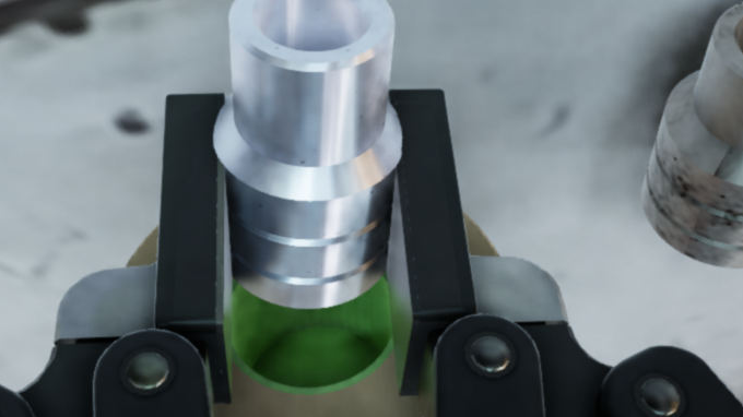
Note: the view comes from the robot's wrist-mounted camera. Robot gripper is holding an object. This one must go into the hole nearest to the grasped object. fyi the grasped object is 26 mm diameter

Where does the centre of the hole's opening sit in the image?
(311, 312)
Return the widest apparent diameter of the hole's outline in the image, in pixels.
169 px
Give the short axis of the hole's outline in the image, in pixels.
141 px
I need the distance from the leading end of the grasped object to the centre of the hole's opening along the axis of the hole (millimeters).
12.6 mm
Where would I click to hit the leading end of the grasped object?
(306, 243)
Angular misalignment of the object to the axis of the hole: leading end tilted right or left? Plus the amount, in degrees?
Left, 5°
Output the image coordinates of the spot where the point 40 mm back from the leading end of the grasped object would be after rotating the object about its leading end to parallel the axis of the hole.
(284, 42)
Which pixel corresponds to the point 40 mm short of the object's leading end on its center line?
(311, 28)
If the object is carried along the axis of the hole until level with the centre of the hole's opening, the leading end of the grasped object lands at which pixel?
(312, 290)
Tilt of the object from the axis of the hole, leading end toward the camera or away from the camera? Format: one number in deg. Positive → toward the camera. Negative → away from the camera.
3
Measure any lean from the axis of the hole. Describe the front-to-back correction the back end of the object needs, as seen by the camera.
Leaning toward the camera
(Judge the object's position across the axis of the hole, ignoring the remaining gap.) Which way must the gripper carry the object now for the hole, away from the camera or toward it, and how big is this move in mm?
Toward the camera, 4.3 mm.
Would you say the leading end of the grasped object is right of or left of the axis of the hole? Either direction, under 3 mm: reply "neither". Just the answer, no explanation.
neither
